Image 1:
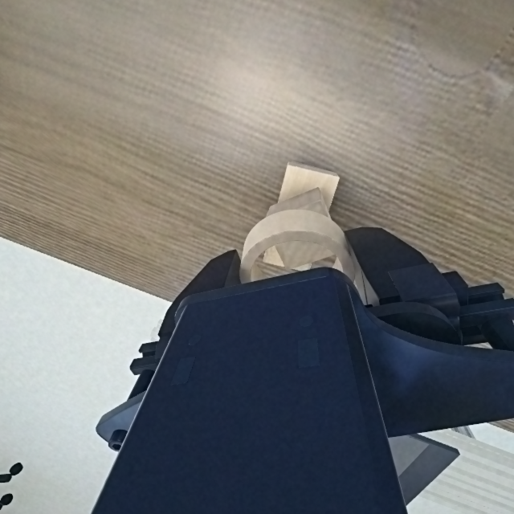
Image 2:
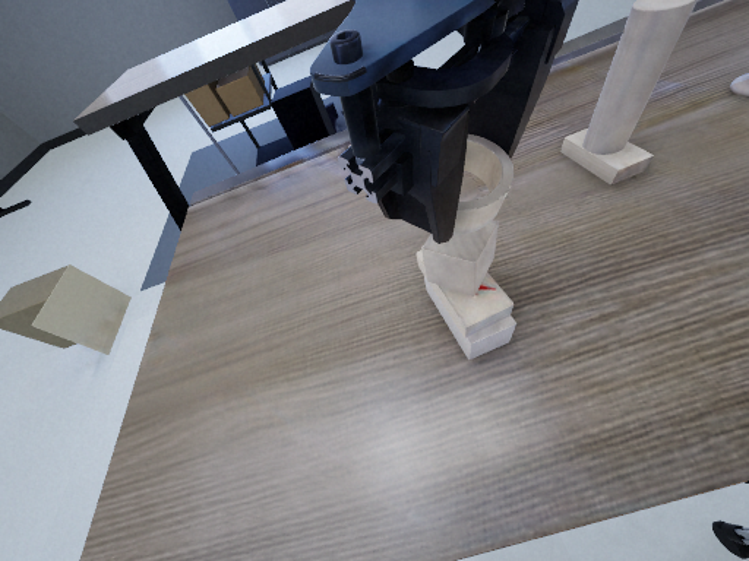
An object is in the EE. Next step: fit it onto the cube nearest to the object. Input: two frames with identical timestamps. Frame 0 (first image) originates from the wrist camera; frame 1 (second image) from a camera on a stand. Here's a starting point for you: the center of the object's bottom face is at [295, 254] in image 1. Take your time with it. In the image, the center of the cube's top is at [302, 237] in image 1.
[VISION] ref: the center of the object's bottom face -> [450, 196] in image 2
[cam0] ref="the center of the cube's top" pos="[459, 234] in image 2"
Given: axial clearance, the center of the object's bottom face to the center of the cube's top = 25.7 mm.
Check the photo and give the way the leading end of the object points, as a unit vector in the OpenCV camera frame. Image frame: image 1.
[0.06, -0.59, 0.80]

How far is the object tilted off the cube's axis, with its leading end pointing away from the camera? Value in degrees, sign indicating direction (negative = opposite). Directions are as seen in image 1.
-13.2

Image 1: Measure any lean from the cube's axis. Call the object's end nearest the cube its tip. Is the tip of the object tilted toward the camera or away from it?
toward

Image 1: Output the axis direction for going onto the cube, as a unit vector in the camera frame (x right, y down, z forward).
[0.13, -0.39, 0.91]

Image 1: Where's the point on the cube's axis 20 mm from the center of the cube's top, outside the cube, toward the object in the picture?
[303, 253]

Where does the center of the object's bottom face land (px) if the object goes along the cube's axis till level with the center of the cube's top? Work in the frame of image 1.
[296, 234]

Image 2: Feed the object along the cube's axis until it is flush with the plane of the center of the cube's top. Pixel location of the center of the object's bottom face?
[452, 236]

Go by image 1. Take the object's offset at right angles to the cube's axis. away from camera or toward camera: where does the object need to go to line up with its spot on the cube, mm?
away from camera, 2 mm

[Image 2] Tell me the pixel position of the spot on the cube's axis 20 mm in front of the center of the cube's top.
[459, 203]

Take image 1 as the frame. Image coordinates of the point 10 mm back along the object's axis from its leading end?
[295, 269]

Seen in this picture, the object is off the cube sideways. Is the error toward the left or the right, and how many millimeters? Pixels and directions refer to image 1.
Toward the left, 3 mm

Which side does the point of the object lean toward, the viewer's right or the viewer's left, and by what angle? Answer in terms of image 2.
The viewer's left, 11.5°
